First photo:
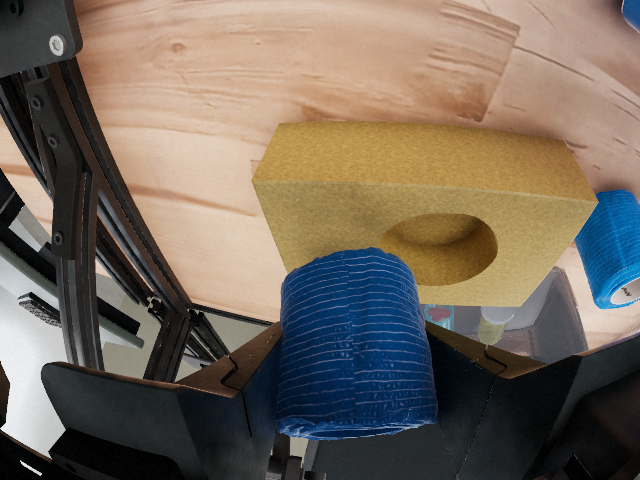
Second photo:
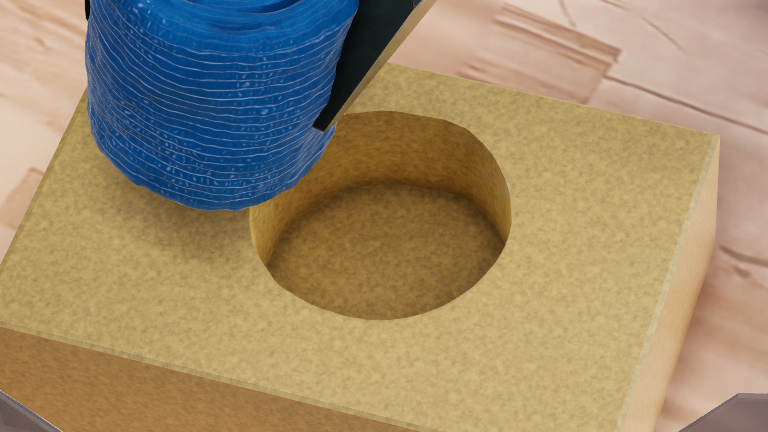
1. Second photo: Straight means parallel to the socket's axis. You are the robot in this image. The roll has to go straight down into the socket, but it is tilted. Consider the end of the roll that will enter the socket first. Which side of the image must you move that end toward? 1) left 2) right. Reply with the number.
2

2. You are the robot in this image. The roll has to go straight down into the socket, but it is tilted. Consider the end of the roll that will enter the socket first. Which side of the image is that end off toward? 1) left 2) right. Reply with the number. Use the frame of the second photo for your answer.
1

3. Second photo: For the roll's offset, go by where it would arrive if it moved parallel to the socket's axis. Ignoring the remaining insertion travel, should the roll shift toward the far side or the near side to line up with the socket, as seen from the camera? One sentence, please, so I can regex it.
It should shift toward the near side.

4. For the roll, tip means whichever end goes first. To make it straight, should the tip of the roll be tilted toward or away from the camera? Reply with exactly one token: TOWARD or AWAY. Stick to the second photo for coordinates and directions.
TOWARD

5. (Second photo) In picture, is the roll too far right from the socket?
No
